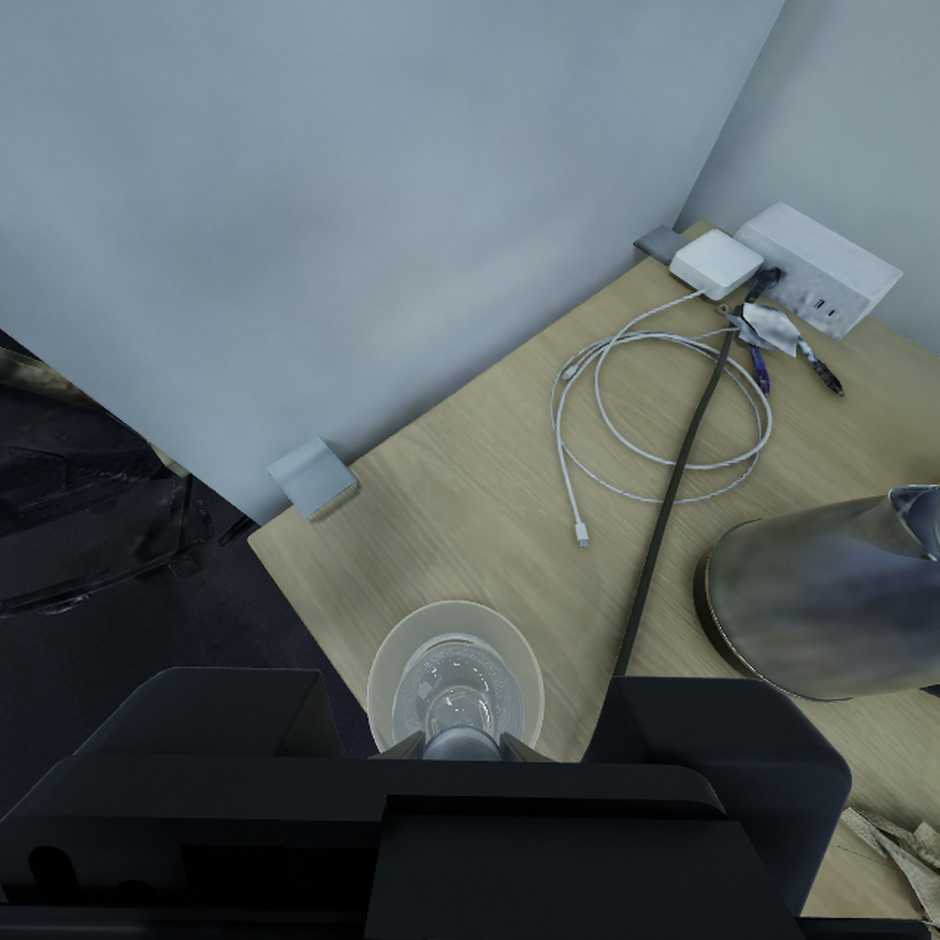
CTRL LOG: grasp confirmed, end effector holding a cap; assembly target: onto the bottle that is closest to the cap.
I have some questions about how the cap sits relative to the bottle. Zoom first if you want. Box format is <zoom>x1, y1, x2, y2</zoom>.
<zoom>320, 600, 570, 850</zoom>
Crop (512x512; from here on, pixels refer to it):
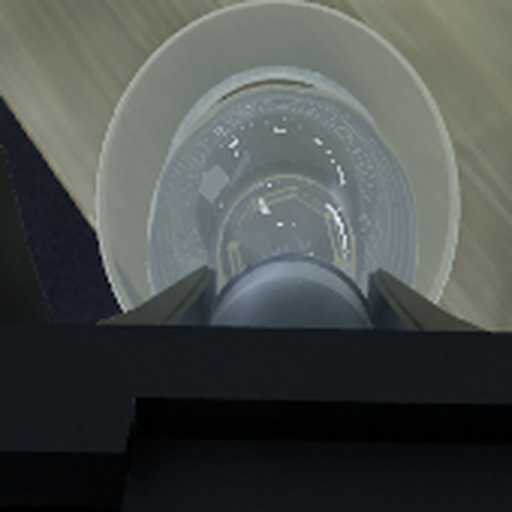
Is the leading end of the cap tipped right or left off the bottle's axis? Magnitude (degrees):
Can't tell exactly from this view: probably between 24° left and 13° right. A closer look or another angle would help.
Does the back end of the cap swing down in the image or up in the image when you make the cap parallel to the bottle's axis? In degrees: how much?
Hard to tell from this view: somewhere between 32° up and 5° down. I'd look again from closer, or from another side.
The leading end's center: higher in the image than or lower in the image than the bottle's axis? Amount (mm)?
Lower, 11.5 mm
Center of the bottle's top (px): (287, 256)
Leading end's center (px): (290, 359)
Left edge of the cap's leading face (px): (196, 359)
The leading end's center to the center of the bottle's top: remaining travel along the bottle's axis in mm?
Unclear when looking along the axis: roughly 14 to 33 mm. A side view would help.
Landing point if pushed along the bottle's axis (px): (288, 333)
